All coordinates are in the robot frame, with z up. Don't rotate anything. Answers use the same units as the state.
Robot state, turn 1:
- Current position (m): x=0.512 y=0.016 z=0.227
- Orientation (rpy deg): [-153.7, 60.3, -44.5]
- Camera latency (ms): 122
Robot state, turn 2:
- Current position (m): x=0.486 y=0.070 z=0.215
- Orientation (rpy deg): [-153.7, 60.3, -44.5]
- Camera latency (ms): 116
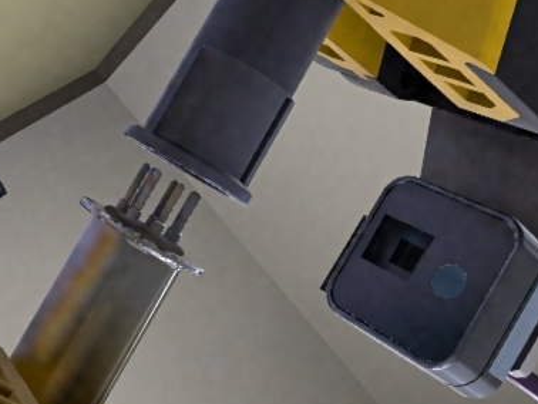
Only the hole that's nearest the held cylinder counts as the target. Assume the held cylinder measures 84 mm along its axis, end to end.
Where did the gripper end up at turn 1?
x=0.512 y=0.016 z=0.227
